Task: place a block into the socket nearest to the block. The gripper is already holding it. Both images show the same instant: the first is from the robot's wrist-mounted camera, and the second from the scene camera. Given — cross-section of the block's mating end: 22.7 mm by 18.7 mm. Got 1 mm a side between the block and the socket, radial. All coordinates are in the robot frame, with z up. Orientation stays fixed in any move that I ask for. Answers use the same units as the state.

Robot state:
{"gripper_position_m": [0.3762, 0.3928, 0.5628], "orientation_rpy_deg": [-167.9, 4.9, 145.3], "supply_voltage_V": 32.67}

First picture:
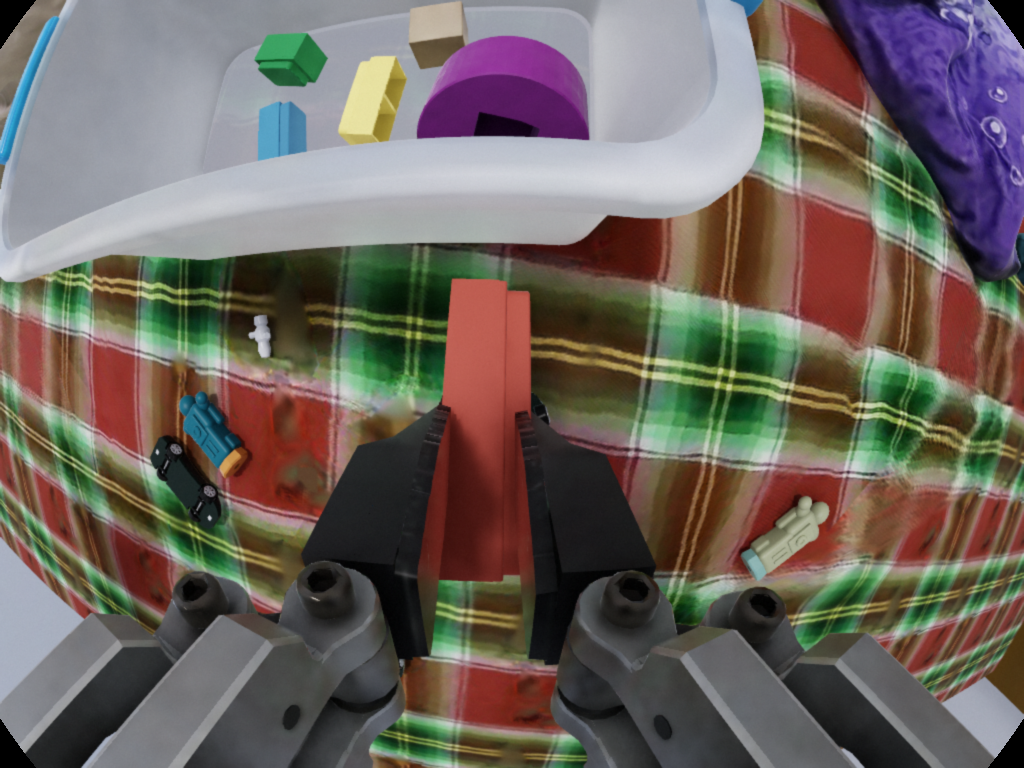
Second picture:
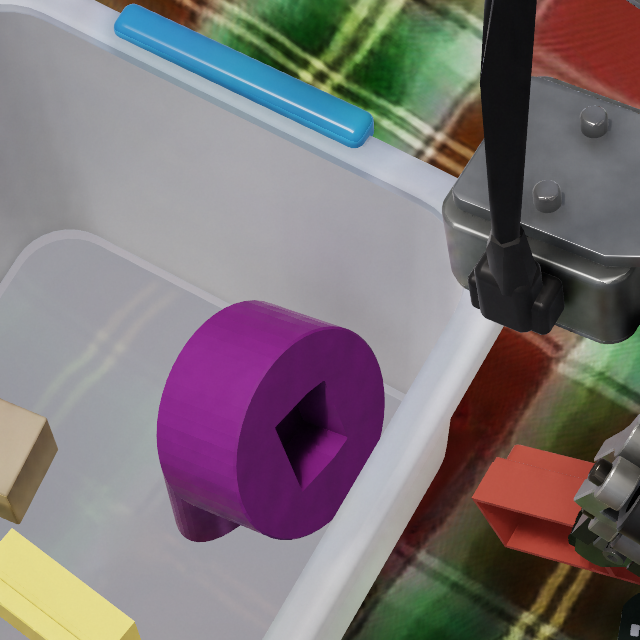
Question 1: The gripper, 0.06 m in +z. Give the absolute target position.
[0.3762, 0.3928, 0.6228]
